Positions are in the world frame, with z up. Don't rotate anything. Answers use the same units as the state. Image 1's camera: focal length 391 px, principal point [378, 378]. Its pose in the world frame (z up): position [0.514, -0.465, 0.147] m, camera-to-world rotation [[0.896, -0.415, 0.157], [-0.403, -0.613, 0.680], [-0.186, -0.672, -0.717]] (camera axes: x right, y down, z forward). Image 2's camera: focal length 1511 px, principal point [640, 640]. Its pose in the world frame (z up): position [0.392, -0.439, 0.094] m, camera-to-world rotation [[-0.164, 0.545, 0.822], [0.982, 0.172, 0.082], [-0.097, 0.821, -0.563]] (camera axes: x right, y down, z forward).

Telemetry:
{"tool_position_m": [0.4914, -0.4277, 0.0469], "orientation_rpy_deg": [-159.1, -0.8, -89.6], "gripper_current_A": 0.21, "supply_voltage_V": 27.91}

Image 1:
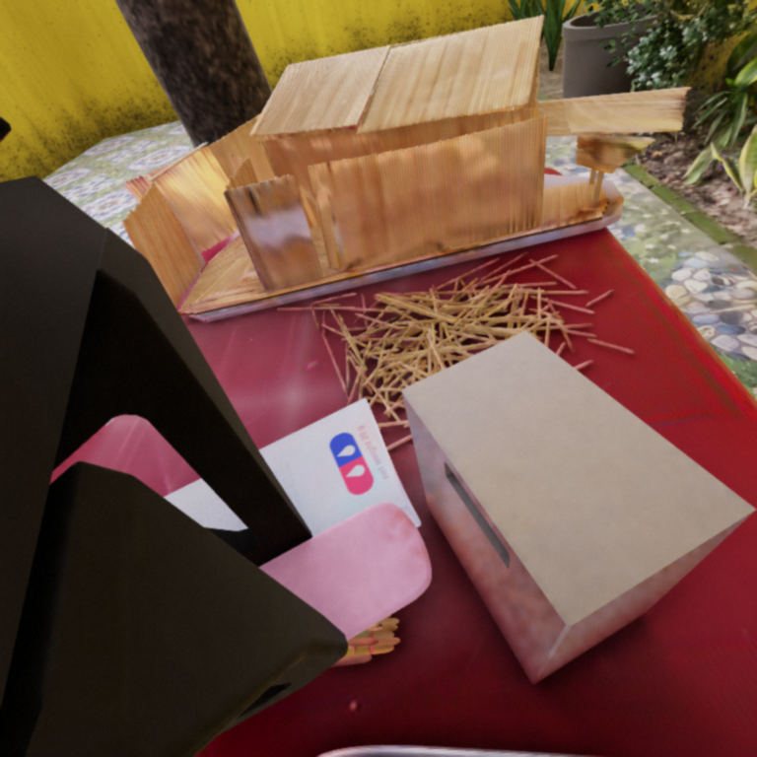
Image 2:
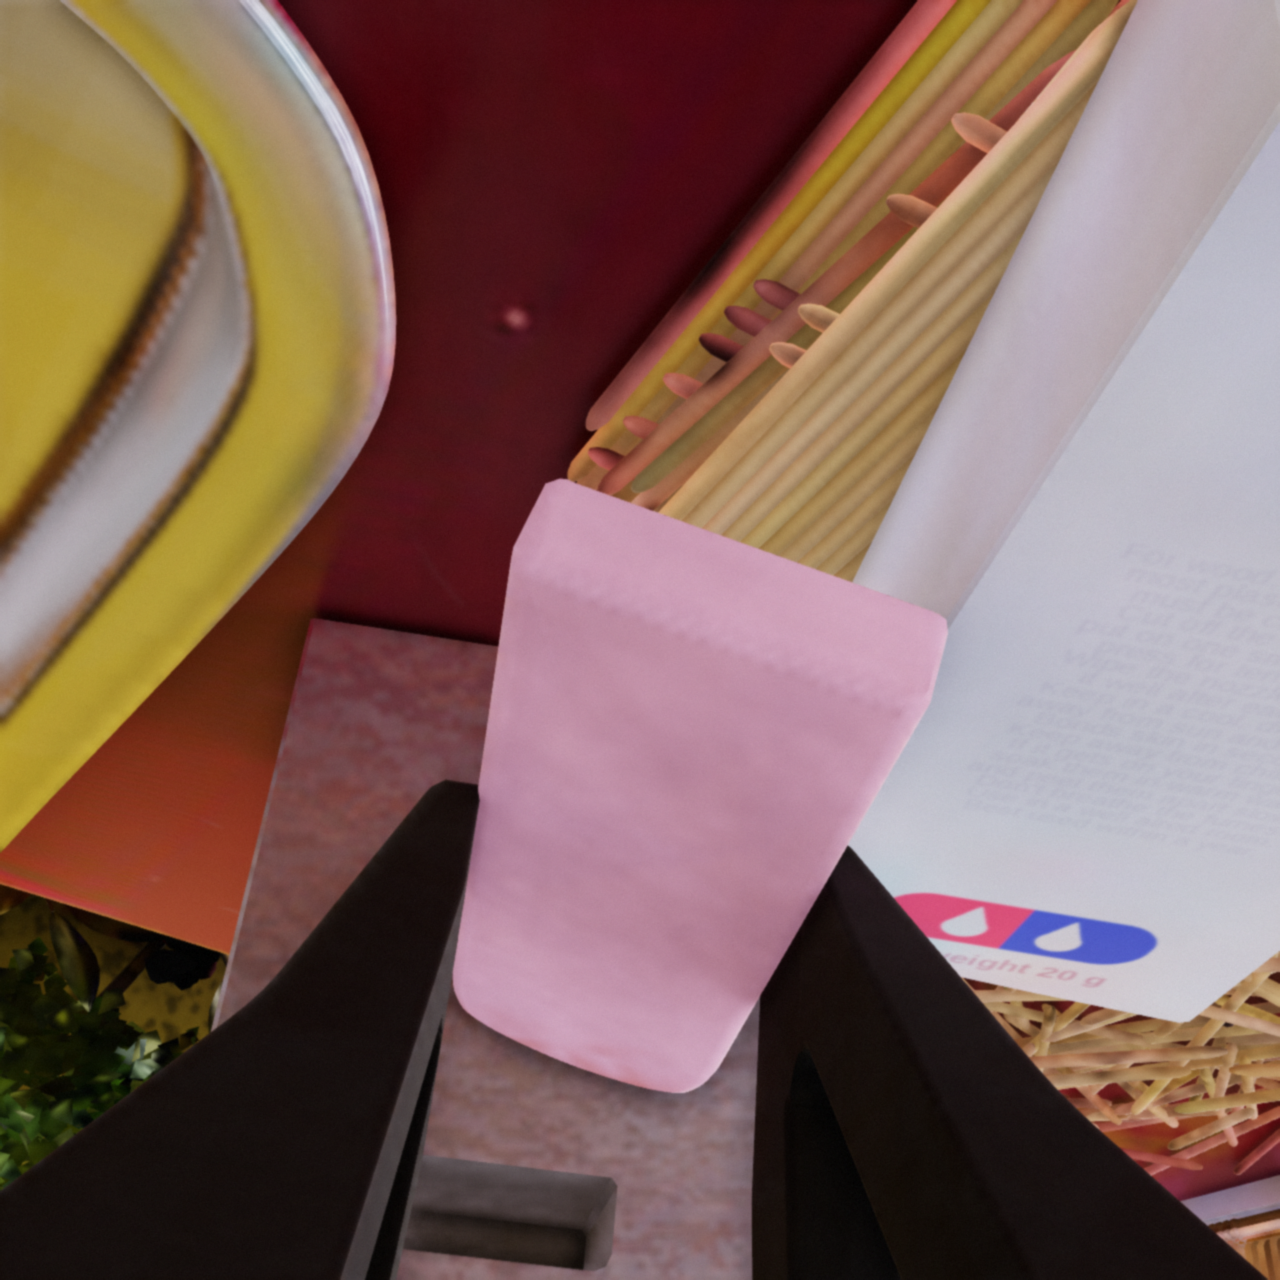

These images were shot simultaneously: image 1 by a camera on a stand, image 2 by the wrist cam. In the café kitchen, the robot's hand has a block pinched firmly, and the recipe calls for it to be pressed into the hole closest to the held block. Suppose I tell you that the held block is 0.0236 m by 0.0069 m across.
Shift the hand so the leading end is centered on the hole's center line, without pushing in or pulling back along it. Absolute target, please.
[0.4914, -0.4338, 0.0601]

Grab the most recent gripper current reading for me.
0.21 A
